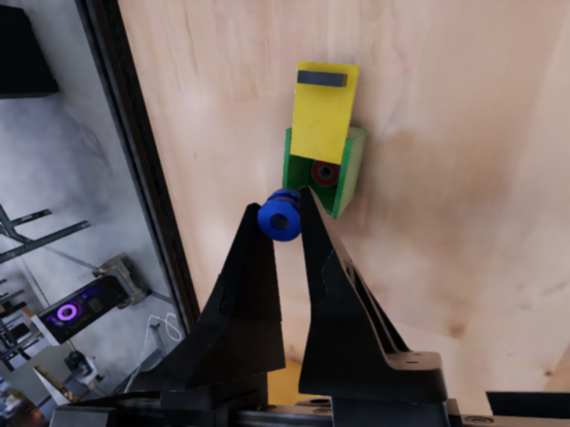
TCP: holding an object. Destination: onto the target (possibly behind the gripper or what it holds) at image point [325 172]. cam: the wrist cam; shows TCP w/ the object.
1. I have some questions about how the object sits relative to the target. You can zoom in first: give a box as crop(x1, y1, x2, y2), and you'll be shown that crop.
crop(250, 130, 370, 250)
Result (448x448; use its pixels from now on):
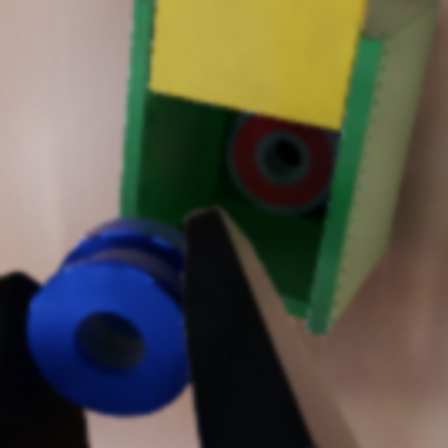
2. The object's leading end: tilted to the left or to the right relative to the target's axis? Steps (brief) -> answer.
Leading end at [142, 290]
10 mm back along its center line: [119, 327]
If it were straight, that would be at [104, 323]
The difference has a component of 14.9 px to the right
At about 7.83 px/mm, that's 14.9 / 7.83 = 1.9 mm
Its tail end leans asin(1.9 / 10) = 11° that way, so its leading end points to the left
Answer: left
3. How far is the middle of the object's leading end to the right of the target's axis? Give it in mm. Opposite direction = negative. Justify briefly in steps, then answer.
Leading end at [142, 290], target at [282, 158]
Gap along the axis ≈ 42.9 mm
Pushed straight on, it lands at [261, 187]
Its miss has a component of 18.9 px to the left
Scale that way ≈ 6.1 px/mm
Offset = 18.9 / 6.1 = 3.1 mm
Answer: -3.1
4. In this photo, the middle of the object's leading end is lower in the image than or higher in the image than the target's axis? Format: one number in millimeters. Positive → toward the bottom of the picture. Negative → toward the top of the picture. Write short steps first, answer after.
Leading end at [142, 290], target at [282, 158]
Gap along the axis ≈ 42.9 mm
Pushed straight on, it lands at [261, 187]
Its miss has a component of 32.7 px toward the bottom of the picture
Scale that way ≈ 6.04 px/mm
Offset = 32.7 / 6.04 = 5.4 mm
Answer: 5.4
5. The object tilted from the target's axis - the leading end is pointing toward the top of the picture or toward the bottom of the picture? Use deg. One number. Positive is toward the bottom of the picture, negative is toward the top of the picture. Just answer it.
-1
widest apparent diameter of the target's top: 122 px
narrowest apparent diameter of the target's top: 113 px
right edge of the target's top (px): [342, 166]
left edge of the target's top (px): [224, 149]
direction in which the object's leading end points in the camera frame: [0.27, -0.45, 0.85]
